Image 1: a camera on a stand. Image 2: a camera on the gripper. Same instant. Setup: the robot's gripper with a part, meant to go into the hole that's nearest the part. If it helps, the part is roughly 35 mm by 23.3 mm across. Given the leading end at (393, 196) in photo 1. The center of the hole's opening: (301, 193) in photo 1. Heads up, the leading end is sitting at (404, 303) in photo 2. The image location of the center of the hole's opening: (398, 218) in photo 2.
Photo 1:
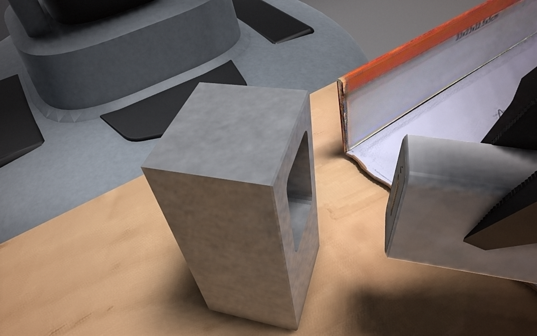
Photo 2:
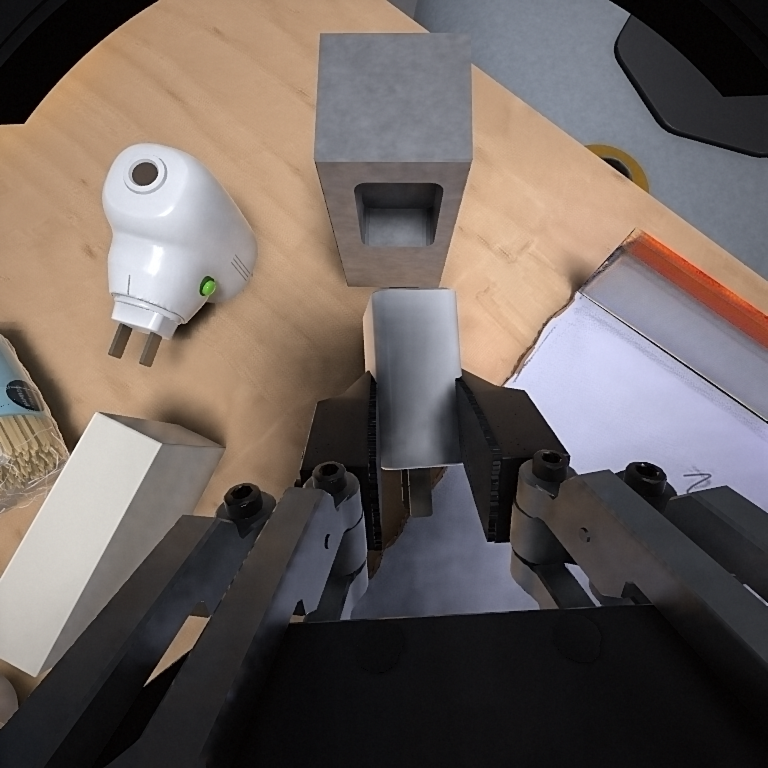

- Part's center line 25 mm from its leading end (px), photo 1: (479, 209)
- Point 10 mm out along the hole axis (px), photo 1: (331, 197)
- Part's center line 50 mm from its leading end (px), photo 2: (414, 470)
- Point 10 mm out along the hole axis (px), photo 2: (397, 248)
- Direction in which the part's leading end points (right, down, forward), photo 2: [-0.06, -1.00, 0.08]
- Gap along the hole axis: 29.1 mm
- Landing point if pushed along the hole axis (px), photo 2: (405, 214)
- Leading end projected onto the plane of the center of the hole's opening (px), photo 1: (302, 183)
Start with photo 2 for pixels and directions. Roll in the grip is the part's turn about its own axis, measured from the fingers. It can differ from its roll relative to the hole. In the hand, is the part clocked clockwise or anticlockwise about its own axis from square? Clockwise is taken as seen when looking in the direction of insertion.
Clockwise
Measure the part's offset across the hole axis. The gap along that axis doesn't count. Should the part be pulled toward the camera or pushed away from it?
pushed
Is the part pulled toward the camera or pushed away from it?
pulled
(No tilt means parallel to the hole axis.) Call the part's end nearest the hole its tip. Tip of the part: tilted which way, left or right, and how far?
4° to the left
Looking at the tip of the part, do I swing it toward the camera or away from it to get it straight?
Away
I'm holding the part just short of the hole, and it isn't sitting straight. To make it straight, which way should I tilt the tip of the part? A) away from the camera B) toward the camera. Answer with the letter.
A
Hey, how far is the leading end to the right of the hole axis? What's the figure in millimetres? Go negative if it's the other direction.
2.4
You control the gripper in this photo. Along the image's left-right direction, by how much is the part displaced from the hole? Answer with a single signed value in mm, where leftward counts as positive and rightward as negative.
-2.4 mm
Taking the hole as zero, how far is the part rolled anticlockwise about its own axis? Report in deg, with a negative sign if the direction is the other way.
-8
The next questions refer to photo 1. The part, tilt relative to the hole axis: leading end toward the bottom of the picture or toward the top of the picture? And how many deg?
0 deg
